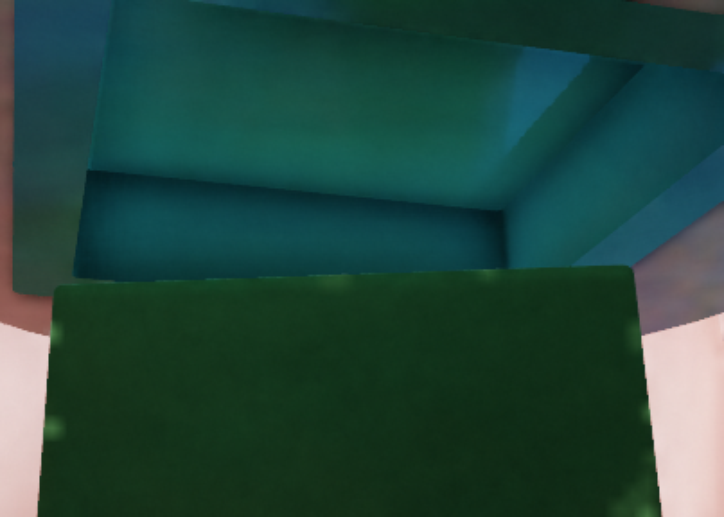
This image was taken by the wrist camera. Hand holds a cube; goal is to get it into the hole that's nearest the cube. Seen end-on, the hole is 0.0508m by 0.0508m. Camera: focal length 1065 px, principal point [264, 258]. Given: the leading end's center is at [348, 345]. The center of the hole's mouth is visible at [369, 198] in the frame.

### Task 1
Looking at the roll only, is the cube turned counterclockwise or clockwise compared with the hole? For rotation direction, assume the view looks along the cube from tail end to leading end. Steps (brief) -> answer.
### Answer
Across its leading end, its midline runs from [121, 351] to [586, 339]
Matched to the hole, that would run from [115, 331] to [561, 358]
So it's rolled about 20° counterclockwise
Answer: counterclockwise
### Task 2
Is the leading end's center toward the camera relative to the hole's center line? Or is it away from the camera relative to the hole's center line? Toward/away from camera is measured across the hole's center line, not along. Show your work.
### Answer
Leading end at [348, 345], hole at [369, 198]
Gap along the axis ≈ 6.9 mm
Pushed straight in, it lands at [346, 286]
Its miss has a component of 86.1 px away from the camera
Scale that way ≈ 4.0 px/mm
Offset = 86.1 / 4.0 = 21.5 mm
Answer: away
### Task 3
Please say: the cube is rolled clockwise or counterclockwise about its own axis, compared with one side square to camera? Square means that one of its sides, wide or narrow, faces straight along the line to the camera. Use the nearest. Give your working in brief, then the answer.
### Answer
Across its leading end, its midline runs from [121, 351] to [586, 339]
Square to the camera, that would run from [119, 349] to [585, 341]
So it's rolled about 3° counterclockwise
Answer: counterclockwise
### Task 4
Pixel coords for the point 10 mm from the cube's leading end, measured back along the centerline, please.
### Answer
[350, 438]
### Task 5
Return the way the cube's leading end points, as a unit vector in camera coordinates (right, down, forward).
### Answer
[0.00, -0.94, 0.33]
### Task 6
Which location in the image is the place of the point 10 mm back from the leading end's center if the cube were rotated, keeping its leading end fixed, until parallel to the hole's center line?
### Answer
[351, 437]
